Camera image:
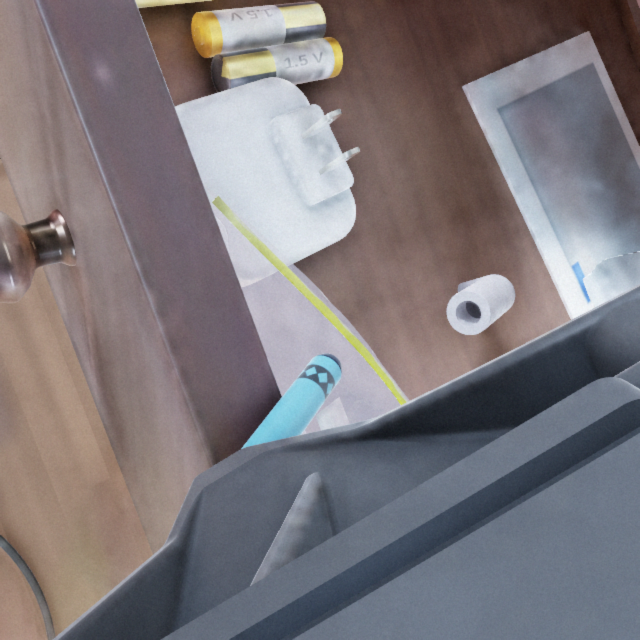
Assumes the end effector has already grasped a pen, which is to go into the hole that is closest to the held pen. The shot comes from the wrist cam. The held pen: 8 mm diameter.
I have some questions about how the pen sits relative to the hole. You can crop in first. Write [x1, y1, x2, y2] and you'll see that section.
[230, 200, 520, 490]
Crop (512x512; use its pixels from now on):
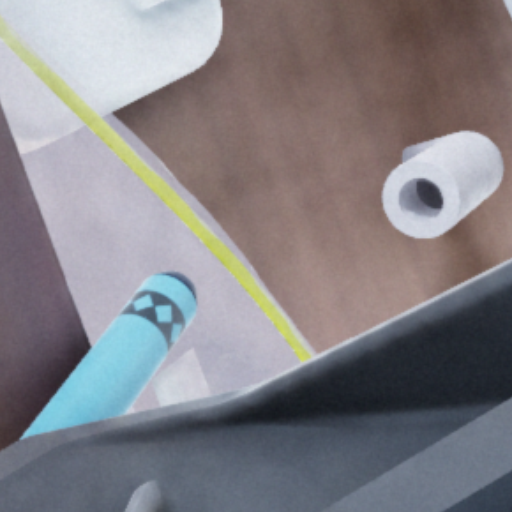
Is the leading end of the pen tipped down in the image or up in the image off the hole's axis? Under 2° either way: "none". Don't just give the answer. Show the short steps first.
Leading end at (178, 286)
20 mm back along its center line: (106, 383)
If it were straight, that would be at (96, 334)
The difference has a component of 50.9 px down in the image
At about 7.93 px/mm, that's 50.9 / 7.93 = 6.4 mm
Its tail end leans asin(6.4 / 20) = 19° that way, so its leading end points up in the image
Answer: Up
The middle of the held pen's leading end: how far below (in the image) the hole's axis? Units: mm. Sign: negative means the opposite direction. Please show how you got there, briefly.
Leading end at (178, 286), hole at (420, 200)
Gap along the axis ≈ 88.6 mm
Pushed straight in, it lands at (393, 161)
Its miss has a component of 35.3 px up in the image
Scale that way ≈ 4.96 px/mm
Offset = 35.3 / 4.96 = 7.1 mm
Answer: -7.1
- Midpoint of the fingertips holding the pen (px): (14, 500)
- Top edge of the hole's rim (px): (421, 177)
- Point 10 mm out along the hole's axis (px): (404, 211)
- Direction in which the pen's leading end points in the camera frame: [0.44, -0.53, 0.73]
